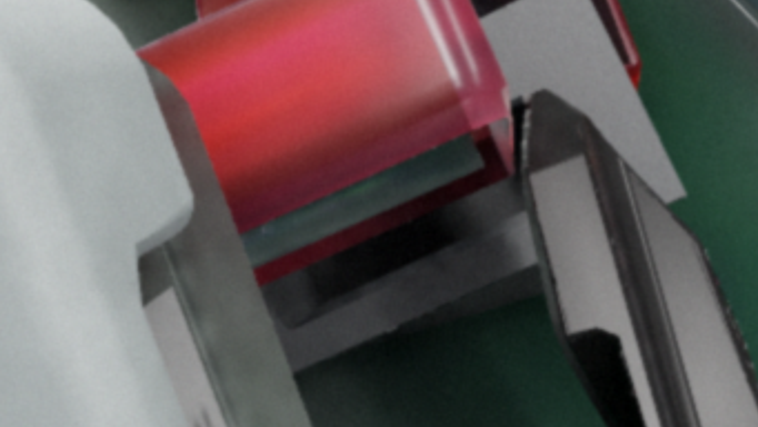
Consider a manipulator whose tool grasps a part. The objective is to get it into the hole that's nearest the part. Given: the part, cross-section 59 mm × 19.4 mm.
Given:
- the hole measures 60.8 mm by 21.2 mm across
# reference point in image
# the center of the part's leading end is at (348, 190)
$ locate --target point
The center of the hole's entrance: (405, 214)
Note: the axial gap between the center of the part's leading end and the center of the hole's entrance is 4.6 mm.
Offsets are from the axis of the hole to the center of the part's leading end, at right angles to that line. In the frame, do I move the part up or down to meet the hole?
down
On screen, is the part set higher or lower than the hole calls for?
higher
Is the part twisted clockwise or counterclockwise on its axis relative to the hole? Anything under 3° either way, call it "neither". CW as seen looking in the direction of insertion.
neither
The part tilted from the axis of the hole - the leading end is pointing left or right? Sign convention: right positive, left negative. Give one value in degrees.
-1
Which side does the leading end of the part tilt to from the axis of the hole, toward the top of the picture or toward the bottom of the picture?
Down
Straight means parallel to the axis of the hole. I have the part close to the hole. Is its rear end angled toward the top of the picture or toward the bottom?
Top
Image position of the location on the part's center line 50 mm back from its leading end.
(299, 178)
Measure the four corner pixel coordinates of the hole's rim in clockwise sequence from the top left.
(237, 231), (530, 91), (581, 196), (284, 333)
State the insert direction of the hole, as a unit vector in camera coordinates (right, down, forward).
[0.18, -0.02, 0.98]
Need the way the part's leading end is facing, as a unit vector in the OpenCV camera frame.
[0.17, 0.06, 0.98]
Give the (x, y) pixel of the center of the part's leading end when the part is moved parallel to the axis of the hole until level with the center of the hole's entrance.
(352, 189)
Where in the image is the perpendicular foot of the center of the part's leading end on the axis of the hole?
(402, 216)
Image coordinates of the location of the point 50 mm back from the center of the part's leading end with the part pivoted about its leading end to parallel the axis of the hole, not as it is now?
(293, 205)
